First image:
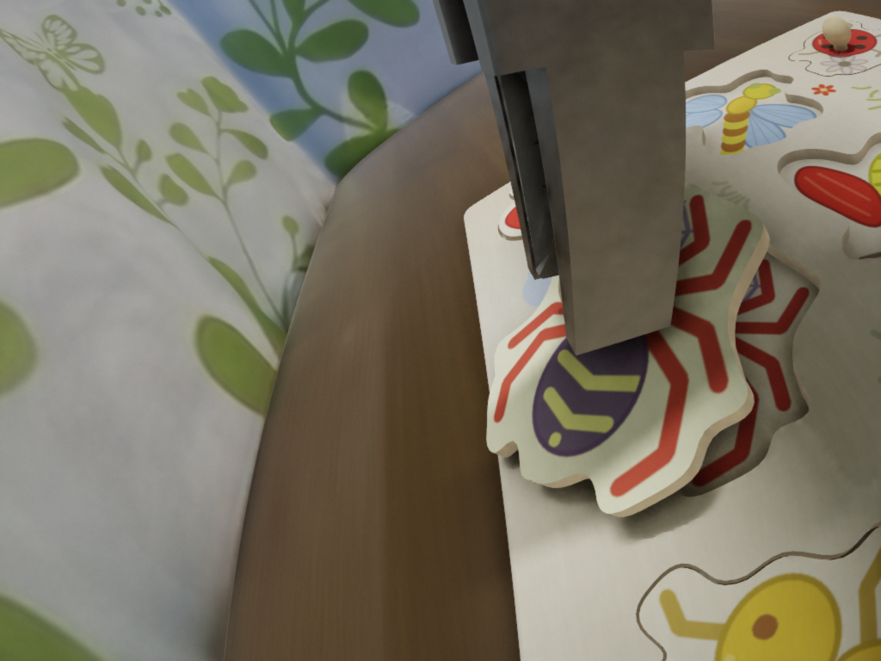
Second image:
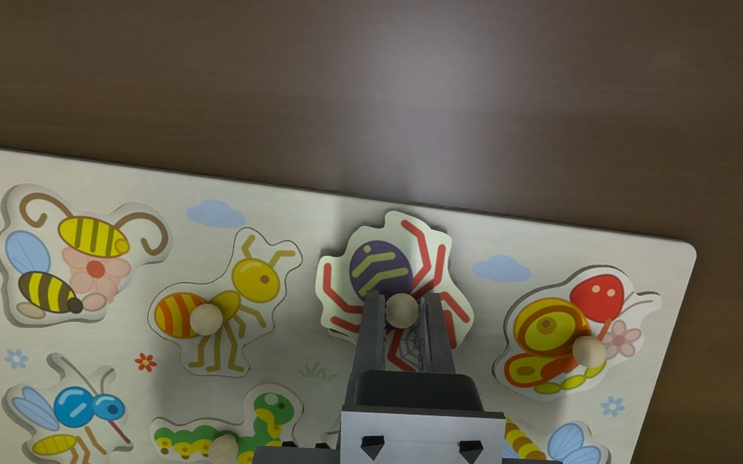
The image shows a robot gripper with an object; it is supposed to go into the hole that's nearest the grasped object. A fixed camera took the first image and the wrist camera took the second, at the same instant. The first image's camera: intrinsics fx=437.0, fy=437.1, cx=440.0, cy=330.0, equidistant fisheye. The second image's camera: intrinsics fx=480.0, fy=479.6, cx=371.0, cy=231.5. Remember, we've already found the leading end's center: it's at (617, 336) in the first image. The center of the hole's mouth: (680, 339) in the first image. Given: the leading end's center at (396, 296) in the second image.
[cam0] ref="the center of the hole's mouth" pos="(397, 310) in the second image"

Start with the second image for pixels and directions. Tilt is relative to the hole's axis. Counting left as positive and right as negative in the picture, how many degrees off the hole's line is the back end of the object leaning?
-1.7°
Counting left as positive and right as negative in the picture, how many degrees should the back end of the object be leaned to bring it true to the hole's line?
1.7°
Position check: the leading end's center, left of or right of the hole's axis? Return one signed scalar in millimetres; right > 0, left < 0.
-0.1
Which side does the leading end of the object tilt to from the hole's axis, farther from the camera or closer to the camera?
Farther
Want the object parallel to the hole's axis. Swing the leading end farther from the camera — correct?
No
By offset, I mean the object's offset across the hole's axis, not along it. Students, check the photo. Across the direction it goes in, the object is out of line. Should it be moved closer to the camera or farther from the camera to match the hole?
Farther
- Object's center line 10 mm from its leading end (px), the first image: (585, 310)
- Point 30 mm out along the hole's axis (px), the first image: (635, 225)
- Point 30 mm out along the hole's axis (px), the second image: (399, 345)
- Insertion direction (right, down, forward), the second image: [0.02, -0.26, 0.97]
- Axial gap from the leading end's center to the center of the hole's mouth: 12.2 mm
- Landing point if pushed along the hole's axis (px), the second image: (395, 284)
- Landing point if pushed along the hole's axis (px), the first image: (636, 373)
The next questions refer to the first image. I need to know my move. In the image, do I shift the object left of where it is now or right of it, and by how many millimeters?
Right of it, 11.2 mm
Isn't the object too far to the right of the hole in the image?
No
